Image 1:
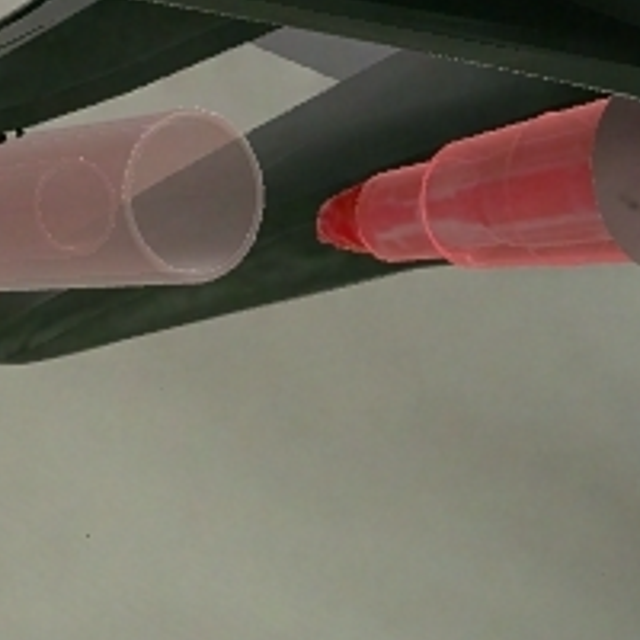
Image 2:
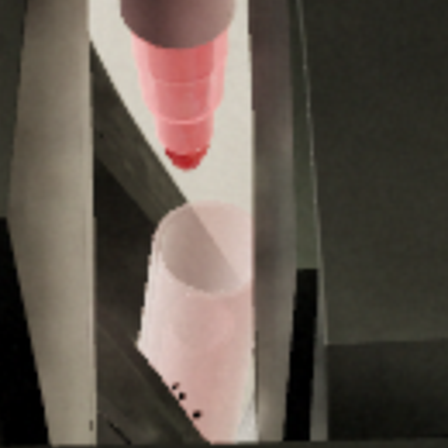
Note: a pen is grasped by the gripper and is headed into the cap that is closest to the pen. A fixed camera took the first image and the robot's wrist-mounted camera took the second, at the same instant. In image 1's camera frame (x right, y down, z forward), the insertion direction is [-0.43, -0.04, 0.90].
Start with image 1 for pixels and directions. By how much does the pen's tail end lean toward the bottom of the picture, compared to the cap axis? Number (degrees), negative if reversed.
-4
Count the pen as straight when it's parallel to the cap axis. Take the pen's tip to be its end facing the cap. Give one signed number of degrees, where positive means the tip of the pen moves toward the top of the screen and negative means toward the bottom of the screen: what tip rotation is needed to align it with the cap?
4
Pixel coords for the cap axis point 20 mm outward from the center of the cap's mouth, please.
(390, 176)
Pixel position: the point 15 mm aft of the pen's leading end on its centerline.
(492, 196)
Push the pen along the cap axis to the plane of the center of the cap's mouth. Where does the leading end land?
(276, 226)
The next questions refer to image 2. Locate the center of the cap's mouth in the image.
(211, 248)
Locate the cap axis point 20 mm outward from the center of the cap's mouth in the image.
(230, 139)
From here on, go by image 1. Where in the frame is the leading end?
(320, 223)
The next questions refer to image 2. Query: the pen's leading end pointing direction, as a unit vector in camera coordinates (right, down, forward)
[0.00, 0.58, 0.82]
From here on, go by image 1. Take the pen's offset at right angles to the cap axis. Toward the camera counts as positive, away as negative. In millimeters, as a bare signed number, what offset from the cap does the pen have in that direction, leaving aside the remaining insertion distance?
-7
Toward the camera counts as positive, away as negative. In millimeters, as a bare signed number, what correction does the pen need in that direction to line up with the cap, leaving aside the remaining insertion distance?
7
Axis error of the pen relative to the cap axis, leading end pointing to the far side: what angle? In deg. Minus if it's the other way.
-5
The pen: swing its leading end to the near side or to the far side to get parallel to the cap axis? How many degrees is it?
far side, 5°
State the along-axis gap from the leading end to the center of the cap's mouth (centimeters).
0.5 cm
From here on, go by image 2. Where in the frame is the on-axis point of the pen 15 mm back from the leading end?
(180, 80)
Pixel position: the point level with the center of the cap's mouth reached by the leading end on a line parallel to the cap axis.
(181, 192)
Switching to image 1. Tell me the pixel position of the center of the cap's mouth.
(194, 195)
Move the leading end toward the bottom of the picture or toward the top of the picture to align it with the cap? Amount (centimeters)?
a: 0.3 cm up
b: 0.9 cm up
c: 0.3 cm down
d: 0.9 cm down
a
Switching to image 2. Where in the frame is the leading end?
(185, 167)
